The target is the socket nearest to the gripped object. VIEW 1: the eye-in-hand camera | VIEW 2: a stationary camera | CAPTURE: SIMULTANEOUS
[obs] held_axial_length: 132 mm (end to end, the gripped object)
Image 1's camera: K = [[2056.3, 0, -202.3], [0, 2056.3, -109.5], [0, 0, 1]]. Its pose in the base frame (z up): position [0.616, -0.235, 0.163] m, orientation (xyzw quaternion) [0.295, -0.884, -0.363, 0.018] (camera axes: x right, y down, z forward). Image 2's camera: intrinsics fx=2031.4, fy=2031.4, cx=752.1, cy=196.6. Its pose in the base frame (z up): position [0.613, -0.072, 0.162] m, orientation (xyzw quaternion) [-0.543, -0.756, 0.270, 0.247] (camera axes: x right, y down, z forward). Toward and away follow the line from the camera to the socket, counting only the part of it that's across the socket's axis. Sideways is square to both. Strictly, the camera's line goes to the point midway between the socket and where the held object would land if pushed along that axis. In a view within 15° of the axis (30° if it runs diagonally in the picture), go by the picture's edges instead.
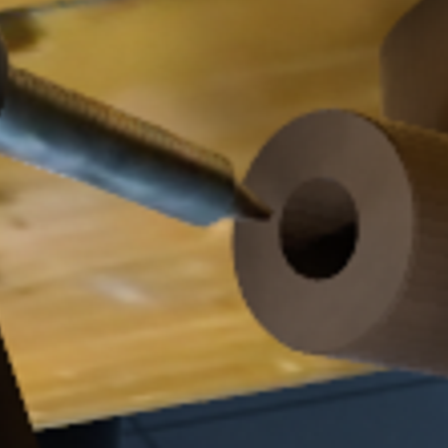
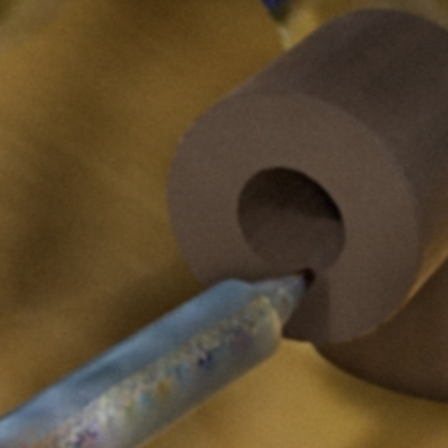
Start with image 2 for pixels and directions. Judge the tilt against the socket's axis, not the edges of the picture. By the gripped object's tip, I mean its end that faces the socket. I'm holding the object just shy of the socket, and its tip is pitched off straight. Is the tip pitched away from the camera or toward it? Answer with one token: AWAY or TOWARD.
TOWARD

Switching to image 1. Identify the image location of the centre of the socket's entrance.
(318, 228)

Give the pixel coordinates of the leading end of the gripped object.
(269, 215)

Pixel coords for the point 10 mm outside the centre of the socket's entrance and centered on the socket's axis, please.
(235, 211)

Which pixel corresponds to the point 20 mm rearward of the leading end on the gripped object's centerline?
(118, 155)

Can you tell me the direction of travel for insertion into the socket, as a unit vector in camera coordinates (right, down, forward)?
[0.83, 0.23, 0.50]

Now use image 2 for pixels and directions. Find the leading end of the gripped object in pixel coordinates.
(311, 272)

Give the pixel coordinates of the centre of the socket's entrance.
(291, 222)

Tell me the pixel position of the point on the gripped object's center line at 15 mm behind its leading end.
(195, 360)

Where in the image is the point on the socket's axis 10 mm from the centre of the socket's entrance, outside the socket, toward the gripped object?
(231, 276)

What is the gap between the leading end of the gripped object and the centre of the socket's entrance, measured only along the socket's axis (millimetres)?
2.2

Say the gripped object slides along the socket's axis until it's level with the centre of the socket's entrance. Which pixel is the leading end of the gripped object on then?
(323, 260)

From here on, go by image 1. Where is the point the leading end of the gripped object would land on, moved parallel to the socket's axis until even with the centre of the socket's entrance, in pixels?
(287, 218)

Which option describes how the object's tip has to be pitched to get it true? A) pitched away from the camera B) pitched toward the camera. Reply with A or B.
B

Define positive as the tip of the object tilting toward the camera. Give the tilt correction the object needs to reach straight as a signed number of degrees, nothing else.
5
